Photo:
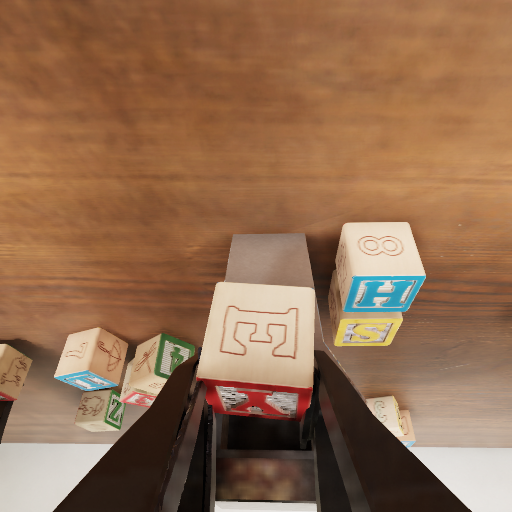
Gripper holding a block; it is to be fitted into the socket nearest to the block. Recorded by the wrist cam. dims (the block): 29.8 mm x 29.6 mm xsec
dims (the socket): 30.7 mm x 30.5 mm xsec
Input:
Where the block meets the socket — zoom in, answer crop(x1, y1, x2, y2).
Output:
crop(190, 280, 410, 500)
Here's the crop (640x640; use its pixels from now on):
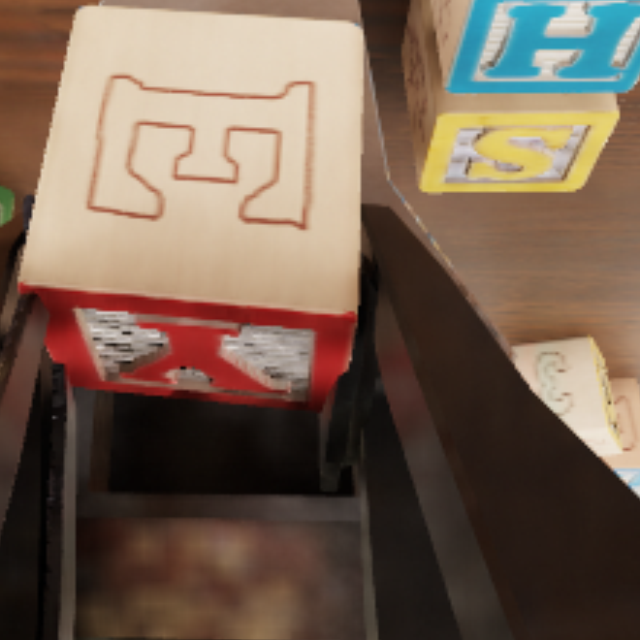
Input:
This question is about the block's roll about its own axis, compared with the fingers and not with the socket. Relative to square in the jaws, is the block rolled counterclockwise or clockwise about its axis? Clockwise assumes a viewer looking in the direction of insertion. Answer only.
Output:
clockwise
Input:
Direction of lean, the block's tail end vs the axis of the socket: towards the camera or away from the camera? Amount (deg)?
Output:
0 degrees
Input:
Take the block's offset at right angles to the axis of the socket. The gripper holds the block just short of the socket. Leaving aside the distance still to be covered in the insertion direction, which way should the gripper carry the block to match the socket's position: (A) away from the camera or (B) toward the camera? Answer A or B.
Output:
B
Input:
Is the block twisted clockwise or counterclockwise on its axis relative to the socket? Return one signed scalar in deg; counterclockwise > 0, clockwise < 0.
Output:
-5
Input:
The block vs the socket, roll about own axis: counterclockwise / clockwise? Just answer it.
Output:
clockwise
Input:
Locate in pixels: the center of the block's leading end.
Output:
(214, 265)
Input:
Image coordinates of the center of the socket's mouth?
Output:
(227, 350)
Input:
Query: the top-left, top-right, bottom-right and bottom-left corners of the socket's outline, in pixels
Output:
(107, 226), (349, 226), (367, 496), (87, 492)
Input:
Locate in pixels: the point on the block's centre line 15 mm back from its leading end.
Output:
(208, 209)
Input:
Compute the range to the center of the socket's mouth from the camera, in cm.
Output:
13.8 cm
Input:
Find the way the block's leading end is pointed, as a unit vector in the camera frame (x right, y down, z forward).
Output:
[0.06, 0.62, 0.78]
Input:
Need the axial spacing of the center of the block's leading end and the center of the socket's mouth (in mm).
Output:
10.0
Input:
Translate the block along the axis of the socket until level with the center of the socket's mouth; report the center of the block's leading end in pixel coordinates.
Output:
(217, 296)
